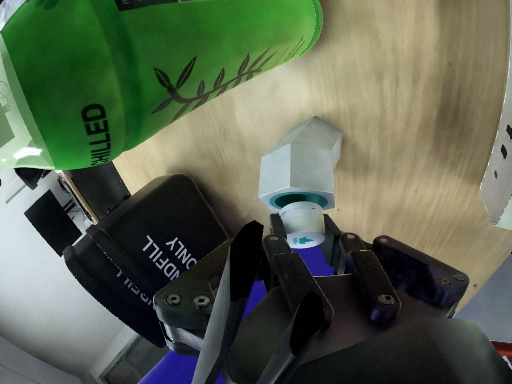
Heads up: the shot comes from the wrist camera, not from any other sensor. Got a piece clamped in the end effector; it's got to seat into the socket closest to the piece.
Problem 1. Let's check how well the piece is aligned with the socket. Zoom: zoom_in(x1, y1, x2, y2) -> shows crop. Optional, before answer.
zoom_in(250, 160, 360, 270)
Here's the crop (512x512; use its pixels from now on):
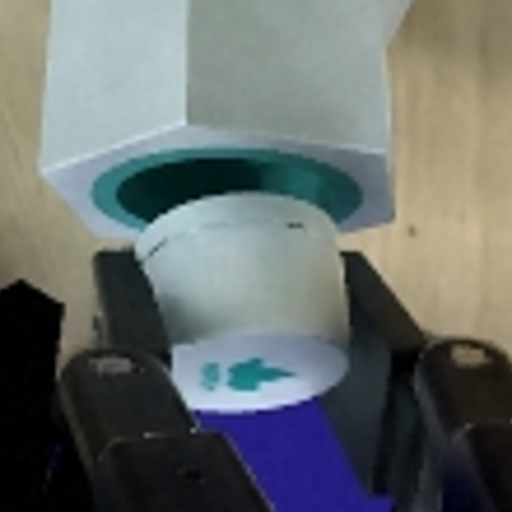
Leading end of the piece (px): (236, 244)
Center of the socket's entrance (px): (226, 200)
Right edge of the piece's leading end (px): (337, 237)
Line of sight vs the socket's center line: 70 degrees
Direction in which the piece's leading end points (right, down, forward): [0.02, -0.83, 0.55]
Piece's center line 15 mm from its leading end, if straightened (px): (234, 345)
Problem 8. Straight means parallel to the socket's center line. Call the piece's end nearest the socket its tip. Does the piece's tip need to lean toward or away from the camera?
It needs to lean toward the camera.
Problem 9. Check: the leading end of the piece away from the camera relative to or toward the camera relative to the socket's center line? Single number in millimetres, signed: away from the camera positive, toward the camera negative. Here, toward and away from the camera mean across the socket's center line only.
-2.9
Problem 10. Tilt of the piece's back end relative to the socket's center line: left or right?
Right
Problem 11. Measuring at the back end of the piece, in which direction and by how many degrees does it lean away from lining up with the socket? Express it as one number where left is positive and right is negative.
-5°
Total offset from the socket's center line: 3.4 mm
